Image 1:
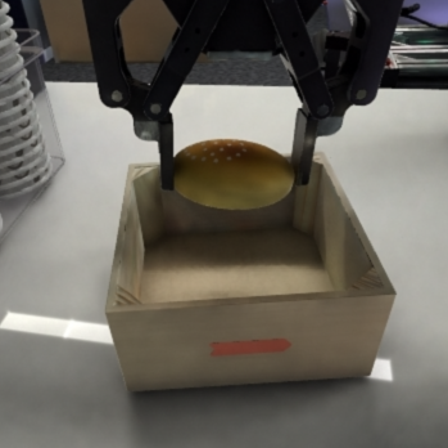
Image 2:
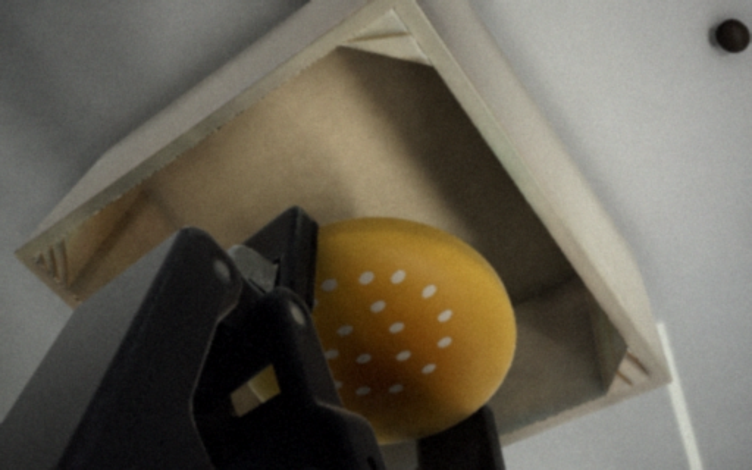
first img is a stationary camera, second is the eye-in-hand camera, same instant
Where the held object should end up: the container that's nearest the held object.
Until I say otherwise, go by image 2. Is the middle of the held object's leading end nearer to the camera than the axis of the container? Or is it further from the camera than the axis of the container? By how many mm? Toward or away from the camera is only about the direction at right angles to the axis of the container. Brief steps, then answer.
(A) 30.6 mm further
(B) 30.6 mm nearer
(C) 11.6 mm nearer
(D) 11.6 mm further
Image 2: leading end at (375, 326), container at (339, 317)
Image 1: leading end at (231, 180), container at (235, 216)
Let g be the gap along the axis, d the offset away from image 2's camera, and s the offset to the right in image 2
s ≈ 9.7 mm
In image 2 it looks 0.0 mm out along the axis: 0.65 g + 0.76 d - 0.03 s = 0.0
In image 1 it looks 20.1 mm out along the axis: 0.8 g - 0.39 d + 0.45 s = 20.1
Solving: g = 14.0 mm, d = -11.6 mm
Answer: C

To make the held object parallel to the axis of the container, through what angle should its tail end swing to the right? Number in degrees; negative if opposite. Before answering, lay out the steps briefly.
Leading end at (375, 326)
10 mm back along its center line: (375, 353)
If it were straight, that would be at (370, 352)
The difference has a component of 5.0 px to the right
At about 4.13 px/mm, that's 5.0 / 4.13 = 1.2 mm
Its tail end leans asin(1.2 / 10) = 7° that way, so its leading end points to the left
Answer: -7

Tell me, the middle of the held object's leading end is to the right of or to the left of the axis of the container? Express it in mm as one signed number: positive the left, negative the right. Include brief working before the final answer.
Leading end at (375, 326), container at (339, 317)
Gap along the axis ≈ 14.0 mm
Pushed straight in, it lands at (381, 292)
Its miss has a component of 35.5 px to the right
Scale that way ≈ 3.67 px/mm
Offset = 35.5 / 3.67 = 9.7 mm
Answer: -9.7
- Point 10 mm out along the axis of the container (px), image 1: (235, 201)
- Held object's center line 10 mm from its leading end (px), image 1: (232, 164)
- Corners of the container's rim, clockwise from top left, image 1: (133, 166), (319, 154), (383, 288), (113, 306)
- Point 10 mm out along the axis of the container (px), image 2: (333, 341)
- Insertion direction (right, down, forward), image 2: [0.12, -0.54, 0.83]
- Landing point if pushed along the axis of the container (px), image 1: (231, 201)

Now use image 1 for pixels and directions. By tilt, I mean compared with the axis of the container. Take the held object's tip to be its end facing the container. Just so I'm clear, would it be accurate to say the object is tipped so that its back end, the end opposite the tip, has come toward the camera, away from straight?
No
